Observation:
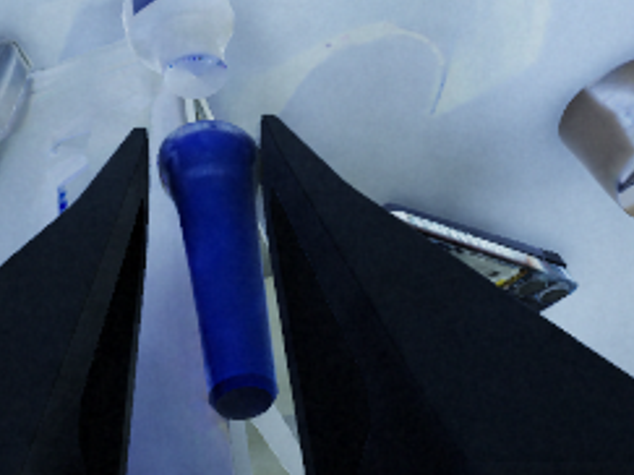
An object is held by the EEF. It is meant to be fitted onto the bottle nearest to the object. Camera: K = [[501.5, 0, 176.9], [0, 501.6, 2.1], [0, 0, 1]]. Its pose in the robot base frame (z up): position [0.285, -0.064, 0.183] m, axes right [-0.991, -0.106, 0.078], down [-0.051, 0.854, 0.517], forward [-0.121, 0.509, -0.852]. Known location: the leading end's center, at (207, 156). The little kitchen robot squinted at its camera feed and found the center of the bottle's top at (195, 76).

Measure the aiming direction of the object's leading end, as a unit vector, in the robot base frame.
[-0.04, 0.11, -0.99]

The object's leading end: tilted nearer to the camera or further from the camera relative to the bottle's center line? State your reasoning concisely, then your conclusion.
Leading end at (207, 156)
30 mm back along its center line: (227, 280)
If it were straight, that would be at (230, 292)
The difference has a component of 11.4 px nearer to the camera
At about 3.23 px/mm, that's 11.4 / 3.23 = 3.5 mm
Its back end leans asin(3.5 / 30) = 7° that way, so its leading end points further from the camera
Final answer: Further

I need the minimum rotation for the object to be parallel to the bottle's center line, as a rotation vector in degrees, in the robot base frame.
[-6, -2, 0]

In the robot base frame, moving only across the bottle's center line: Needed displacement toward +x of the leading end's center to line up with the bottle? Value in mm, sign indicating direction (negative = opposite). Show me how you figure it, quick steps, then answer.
Move to the right ≈ 0.4 mm, along [-0.97, -0.25, 0.00]
Move further from the camera ≈ 2.1 mm, along [-0.25, 0.97, 0.00]
x: 0.4 × -0.97 + 2.1 × -0.25 = -0.9 mm
Final answer: -0.9

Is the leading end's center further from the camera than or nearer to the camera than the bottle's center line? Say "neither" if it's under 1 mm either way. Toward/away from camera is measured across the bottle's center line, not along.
Nearer
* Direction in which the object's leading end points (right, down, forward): [-0.05, -0.42, 0.91]
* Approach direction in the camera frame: [-0.08, -0.52, 0.85]
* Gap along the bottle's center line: 30.3 mm
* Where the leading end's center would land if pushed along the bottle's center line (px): (193, 70)
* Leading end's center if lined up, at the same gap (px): (210, 162)
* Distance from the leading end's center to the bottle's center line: 2.1 mm
